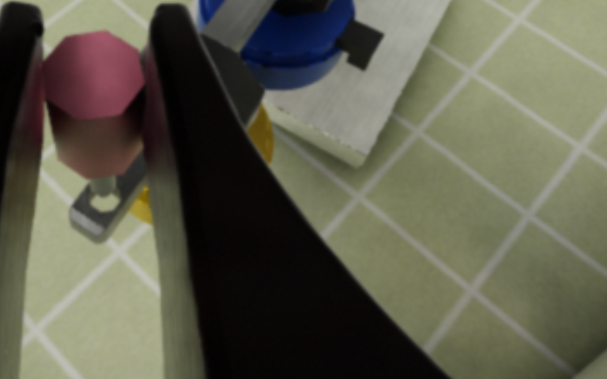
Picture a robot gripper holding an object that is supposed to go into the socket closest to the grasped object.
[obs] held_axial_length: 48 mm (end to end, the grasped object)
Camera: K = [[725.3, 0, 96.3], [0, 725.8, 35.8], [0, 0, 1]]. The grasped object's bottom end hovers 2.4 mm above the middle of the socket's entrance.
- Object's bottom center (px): (103, 193)
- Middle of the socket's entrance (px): (104, 195)
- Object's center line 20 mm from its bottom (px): (99, 152)
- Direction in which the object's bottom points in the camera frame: [0.04, 0.55, 0.83]
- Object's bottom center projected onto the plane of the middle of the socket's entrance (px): (103, 197)
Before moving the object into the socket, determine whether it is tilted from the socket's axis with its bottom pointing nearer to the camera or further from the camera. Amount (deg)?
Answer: 1.1° further
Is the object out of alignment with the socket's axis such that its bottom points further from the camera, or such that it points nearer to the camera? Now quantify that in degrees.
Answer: 1.1° further
